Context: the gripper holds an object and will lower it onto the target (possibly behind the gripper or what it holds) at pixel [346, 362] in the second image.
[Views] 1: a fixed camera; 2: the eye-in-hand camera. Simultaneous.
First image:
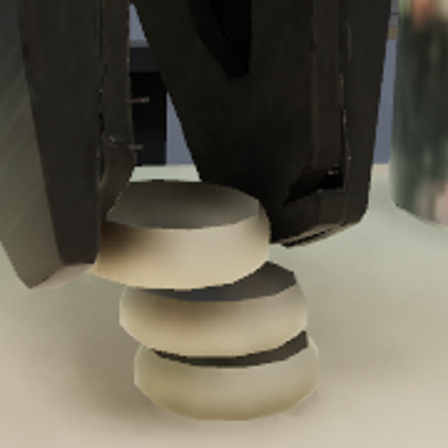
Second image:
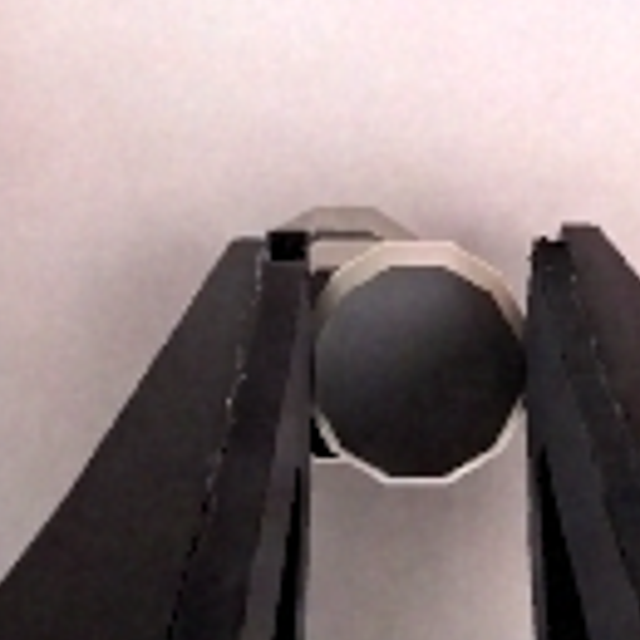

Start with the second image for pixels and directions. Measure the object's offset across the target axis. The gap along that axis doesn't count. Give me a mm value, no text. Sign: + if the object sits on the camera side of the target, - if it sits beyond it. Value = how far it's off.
1.9
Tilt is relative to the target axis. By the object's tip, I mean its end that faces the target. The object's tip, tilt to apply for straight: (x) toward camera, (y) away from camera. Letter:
x
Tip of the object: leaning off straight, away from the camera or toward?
Away
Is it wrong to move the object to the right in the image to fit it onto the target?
Yes
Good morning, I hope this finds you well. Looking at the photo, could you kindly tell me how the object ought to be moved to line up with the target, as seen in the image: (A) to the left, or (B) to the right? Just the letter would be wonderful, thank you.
A
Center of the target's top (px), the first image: (214, 277)
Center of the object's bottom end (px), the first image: (169, 256)
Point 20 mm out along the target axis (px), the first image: (218, 39)
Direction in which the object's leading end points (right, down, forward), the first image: [-0.12, 0.92, 0.38]
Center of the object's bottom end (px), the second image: (416, 351)
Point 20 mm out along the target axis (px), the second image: (336, 494)
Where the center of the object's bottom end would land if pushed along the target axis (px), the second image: (415, 336)
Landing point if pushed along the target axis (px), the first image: (169, 291)
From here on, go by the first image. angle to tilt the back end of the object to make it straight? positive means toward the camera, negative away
-4°
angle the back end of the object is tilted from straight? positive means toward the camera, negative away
+4°
